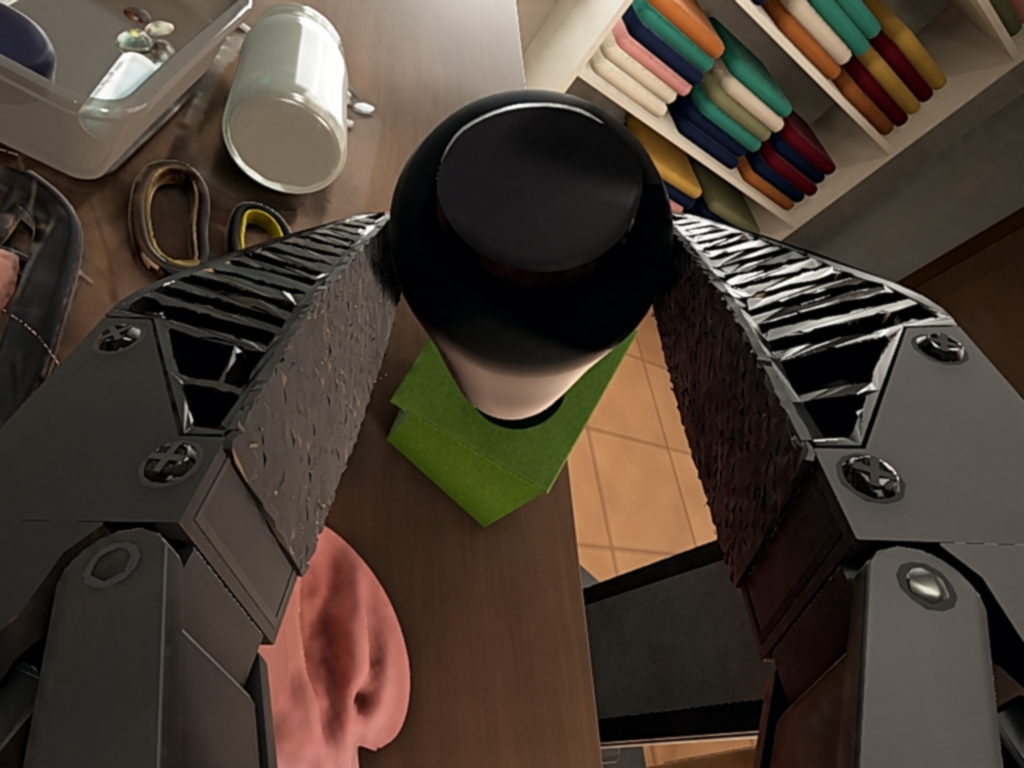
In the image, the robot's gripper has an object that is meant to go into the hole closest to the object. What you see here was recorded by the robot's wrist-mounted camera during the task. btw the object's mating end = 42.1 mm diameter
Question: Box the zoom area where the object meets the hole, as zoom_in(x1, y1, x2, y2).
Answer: zoom_in(370, 110, 740, 480)
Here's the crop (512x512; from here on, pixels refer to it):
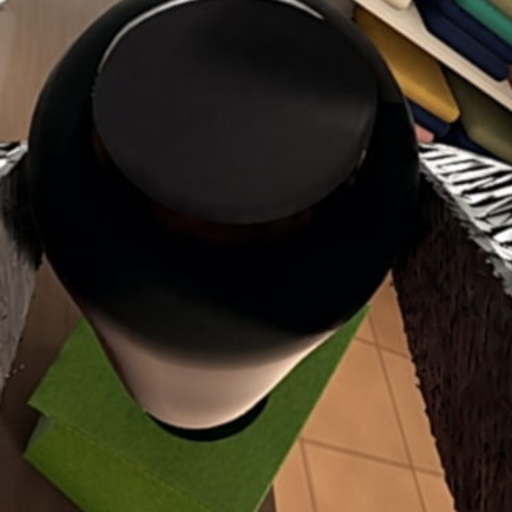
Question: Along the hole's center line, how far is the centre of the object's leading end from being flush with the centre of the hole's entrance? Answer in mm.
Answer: Hard to tell when looking along the axis: roughly 9 to 33 mm. A side view would help.
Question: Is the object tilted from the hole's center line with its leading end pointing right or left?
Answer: left
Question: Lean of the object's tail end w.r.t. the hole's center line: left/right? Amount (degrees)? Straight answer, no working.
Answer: right, 3°
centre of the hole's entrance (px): [203, 371]
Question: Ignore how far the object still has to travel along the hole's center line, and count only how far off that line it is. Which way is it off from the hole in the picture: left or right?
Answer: Left
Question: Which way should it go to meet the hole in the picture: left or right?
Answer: Right
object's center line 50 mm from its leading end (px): [200, 313]
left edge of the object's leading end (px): [125, 362]
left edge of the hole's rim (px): [133, 371]
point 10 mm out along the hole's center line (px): [203, 364]
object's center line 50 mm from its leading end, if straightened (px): [186, 315]
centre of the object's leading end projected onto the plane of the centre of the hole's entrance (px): [195, 377]
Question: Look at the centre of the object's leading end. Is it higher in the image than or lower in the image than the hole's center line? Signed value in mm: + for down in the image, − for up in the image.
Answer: 1.9
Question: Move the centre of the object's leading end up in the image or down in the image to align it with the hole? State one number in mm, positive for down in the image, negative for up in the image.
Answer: -1.9
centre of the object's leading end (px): [193, 362]
